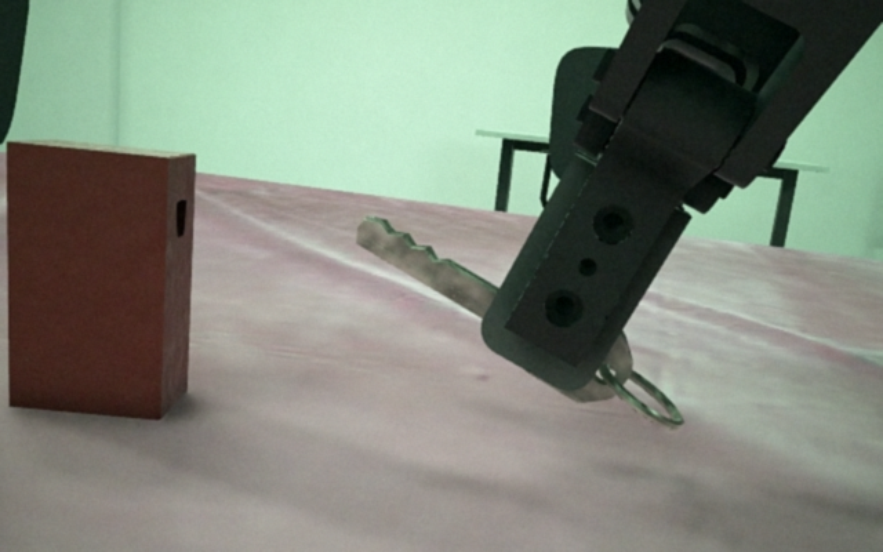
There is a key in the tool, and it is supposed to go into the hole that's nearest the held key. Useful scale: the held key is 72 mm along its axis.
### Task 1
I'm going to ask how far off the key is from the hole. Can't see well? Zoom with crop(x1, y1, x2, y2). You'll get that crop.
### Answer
crop(30, 10, 530, 510)
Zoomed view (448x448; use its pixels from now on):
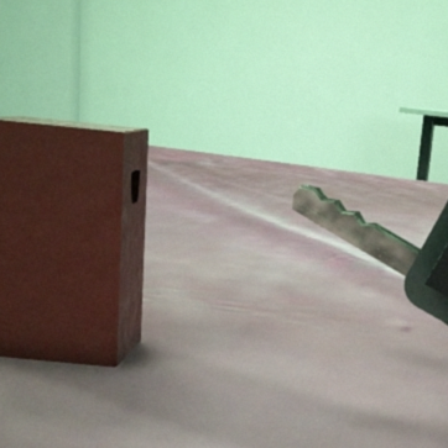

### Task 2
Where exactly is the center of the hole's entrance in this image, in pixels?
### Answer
(135, 186)

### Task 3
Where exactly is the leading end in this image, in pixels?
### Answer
(295, 194)

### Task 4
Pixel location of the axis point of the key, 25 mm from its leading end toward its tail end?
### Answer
(395, 252)

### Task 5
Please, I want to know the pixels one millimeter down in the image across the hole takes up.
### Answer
4.6

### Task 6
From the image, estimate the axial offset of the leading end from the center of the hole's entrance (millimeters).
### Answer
34.9 mm

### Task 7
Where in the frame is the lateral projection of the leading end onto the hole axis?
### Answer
(295, 202)

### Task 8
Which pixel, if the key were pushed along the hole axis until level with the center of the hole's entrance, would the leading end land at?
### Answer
(133, 178)

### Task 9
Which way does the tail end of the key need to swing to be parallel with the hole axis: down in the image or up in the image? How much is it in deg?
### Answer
up, 24.5°

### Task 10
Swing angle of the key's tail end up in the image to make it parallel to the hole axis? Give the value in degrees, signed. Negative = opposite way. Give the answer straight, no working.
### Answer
24.5

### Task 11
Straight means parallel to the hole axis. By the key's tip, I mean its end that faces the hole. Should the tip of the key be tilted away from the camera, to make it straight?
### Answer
No

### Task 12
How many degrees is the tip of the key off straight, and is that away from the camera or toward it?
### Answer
7.8°, away from the camera

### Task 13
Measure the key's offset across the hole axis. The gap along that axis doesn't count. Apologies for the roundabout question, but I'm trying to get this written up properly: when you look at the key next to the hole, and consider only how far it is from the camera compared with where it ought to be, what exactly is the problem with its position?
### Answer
It's too close to the camera

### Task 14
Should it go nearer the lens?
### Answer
No
